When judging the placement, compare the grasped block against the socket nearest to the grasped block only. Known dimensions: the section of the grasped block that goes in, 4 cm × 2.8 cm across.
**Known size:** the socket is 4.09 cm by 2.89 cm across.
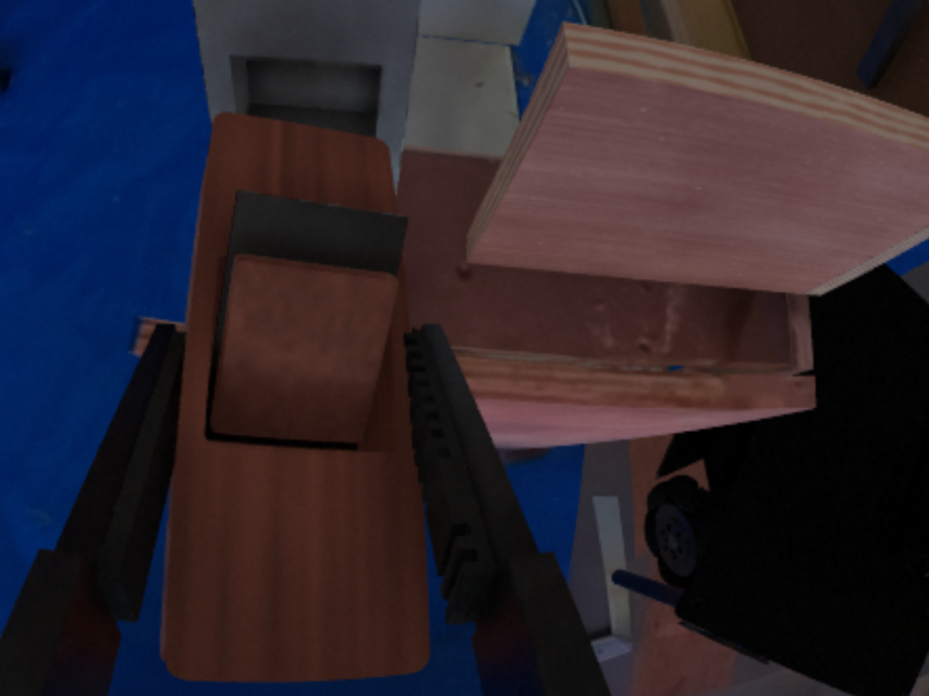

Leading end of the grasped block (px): [289, 165]
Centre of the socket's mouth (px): [305, 102]
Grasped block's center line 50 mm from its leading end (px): [287, 360]
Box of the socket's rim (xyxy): [229, 55, 382, 147]
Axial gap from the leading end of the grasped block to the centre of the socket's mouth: 29.0 mm
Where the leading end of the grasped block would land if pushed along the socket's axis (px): [306, 93]
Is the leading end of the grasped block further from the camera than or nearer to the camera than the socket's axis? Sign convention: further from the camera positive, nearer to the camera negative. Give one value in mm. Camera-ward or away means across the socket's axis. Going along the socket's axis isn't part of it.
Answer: -3.2
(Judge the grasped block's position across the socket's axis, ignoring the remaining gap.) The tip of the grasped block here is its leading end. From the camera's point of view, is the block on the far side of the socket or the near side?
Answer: The near side
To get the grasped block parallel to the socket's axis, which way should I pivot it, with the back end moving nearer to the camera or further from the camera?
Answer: Nearer
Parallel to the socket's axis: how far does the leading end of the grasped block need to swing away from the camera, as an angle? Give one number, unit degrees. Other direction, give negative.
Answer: 3.0
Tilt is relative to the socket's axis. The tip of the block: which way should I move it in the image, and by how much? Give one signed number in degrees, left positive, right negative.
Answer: -9.2°
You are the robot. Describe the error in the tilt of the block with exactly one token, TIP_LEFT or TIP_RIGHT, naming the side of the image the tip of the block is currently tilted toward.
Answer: TIP_LEFT
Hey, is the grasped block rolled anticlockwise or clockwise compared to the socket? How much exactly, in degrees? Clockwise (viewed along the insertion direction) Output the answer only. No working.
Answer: Clockwise, 15.2°
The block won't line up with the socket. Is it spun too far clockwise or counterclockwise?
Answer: It's spun 15.2° too far clockwise.
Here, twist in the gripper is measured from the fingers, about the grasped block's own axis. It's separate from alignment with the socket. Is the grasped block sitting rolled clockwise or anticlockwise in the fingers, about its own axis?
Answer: Clockwise
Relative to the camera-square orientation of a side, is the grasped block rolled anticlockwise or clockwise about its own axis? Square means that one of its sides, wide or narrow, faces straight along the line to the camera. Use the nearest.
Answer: Clockwise
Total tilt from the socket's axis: 9.7°
